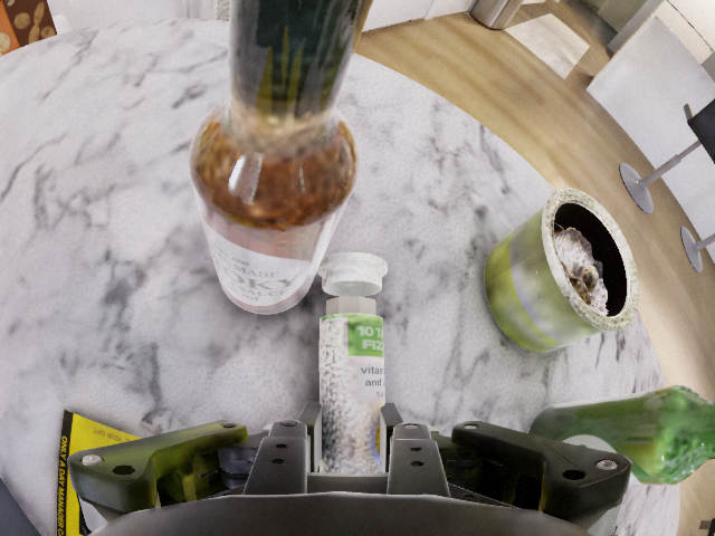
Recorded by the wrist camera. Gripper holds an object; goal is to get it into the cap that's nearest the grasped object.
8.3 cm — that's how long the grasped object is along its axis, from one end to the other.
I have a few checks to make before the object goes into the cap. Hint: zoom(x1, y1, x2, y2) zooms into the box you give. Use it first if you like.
zoom(230, 210, 510, 490)
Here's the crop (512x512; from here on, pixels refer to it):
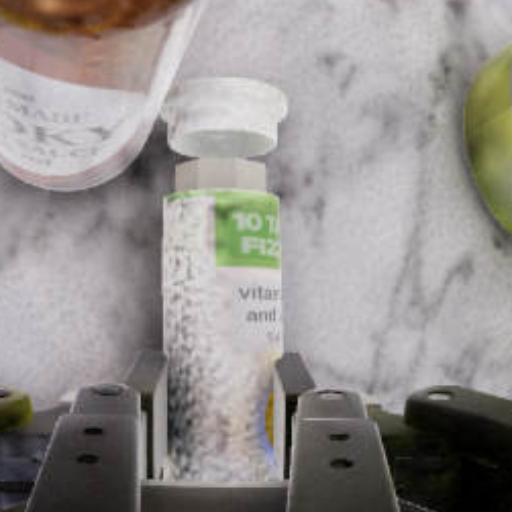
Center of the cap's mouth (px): (222, 145)
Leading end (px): (221, 168)
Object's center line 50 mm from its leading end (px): (222, 368)
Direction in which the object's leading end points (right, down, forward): [-0.01, -0.94, 0.33]
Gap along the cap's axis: 7.0 mm
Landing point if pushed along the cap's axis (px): (221, 142)
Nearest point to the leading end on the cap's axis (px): (222, 171)
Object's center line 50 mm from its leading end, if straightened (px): (221, 368)
